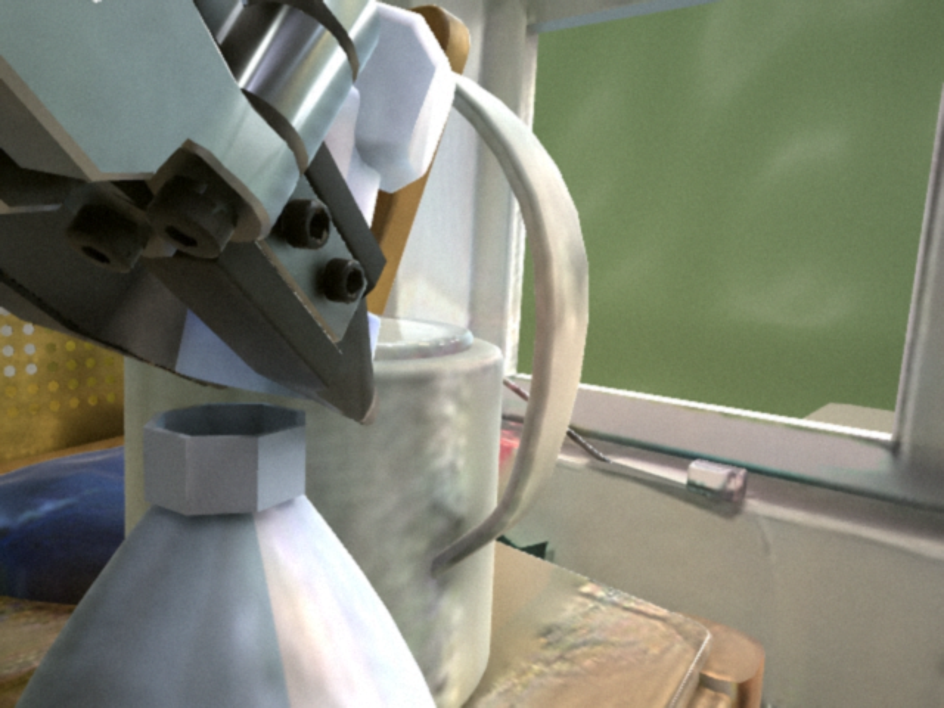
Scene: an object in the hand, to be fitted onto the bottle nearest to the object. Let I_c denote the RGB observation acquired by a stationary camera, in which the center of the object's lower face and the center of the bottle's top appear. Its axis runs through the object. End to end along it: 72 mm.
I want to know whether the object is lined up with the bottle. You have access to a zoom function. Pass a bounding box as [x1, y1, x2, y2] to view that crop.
[0, 0, 500, 500]
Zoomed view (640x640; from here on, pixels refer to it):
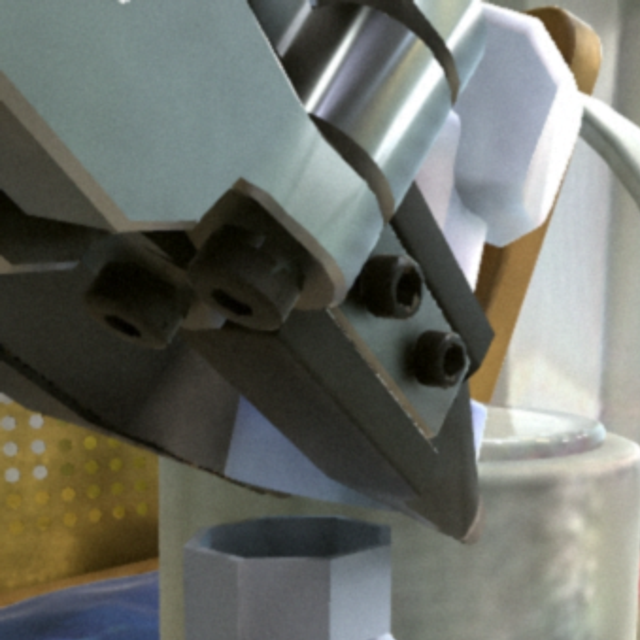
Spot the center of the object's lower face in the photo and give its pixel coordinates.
[350, 494]
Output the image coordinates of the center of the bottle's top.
[294, 535]
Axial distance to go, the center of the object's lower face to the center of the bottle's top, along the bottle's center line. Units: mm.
5 mm
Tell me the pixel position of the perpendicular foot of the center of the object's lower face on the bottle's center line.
[294, 497]
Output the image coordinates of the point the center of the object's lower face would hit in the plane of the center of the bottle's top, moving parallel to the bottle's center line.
[349, 531]
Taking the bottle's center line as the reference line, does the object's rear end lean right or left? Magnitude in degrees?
Right, 11 degrees
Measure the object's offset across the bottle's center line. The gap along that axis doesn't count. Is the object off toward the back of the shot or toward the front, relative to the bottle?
Toward the back
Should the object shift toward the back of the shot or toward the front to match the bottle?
Toward the front
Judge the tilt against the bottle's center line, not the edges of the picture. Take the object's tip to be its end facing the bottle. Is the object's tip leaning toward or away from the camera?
It's leaning toward the camera.
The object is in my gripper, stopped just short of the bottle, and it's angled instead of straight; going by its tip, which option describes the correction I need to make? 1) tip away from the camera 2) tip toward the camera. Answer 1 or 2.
1
